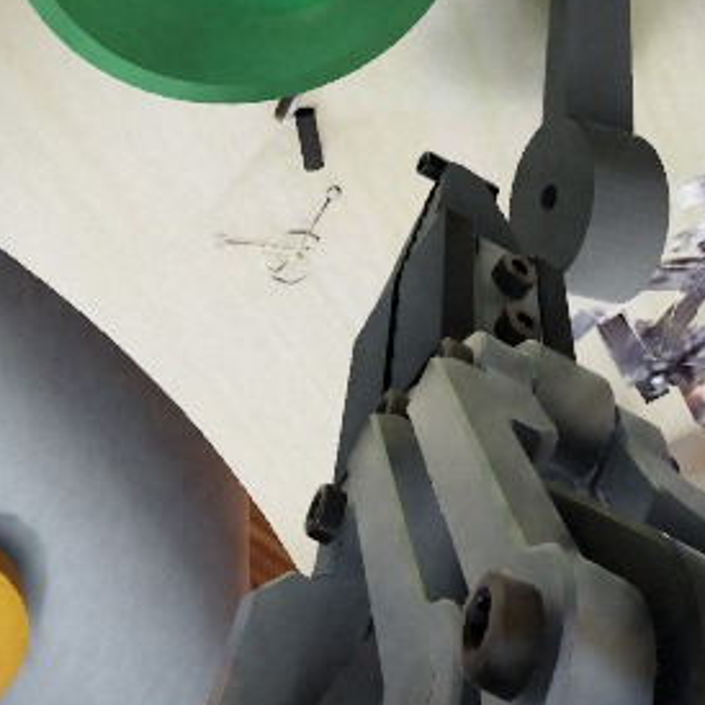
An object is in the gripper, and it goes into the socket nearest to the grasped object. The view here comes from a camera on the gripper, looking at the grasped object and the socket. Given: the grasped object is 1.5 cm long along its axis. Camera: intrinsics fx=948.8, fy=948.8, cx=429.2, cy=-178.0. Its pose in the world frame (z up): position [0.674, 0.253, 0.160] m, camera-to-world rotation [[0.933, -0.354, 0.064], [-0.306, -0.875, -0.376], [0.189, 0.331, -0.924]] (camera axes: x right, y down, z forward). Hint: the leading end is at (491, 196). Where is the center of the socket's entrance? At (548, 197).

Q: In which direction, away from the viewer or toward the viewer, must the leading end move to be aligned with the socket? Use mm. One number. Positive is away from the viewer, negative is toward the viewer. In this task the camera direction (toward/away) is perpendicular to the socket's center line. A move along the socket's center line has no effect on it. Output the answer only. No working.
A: 8
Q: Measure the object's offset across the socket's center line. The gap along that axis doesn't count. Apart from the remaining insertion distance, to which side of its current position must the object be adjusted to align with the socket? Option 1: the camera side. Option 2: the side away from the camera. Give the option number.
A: 2
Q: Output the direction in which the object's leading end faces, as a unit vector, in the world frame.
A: [0.63, -0.76, 0.16]
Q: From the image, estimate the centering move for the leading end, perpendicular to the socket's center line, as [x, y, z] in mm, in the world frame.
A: [-1.8, -1.9, -7.8]
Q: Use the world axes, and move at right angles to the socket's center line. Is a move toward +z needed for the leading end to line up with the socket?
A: No
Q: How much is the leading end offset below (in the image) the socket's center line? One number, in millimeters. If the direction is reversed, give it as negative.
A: 2
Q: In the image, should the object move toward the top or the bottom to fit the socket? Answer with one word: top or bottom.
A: top
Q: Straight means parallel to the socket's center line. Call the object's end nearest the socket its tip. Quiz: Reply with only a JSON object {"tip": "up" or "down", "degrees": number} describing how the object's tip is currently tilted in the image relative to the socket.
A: {"tip": "down", "degrees": 11.5}
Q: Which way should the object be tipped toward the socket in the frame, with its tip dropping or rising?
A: rising
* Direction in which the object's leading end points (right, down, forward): [0.85, 0.50, 0.18]
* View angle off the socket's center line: 59.6°
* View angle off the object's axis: 66.1°
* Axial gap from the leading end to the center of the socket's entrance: 16 mm
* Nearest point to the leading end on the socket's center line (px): (475, 179)
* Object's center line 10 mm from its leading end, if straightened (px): (443, 184)
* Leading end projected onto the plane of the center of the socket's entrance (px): (567, 215)
